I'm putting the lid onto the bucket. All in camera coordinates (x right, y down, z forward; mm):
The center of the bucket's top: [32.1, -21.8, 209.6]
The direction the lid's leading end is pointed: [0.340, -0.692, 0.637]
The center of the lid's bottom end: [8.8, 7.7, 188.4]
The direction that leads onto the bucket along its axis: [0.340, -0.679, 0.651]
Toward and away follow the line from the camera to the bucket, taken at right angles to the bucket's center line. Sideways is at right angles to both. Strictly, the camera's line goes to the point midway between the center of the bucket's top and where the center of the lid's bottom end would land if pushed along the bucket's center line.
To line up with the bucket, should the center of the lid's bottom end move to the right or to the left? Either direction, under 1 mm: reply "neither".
right

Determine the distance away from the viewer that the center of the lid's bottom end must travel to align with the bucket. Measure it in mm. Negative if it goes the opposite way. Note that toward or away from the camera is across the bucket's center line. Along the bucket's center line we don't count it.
-7.1

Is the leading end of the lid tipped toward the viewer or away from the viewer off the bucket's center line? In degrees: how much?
1° toward
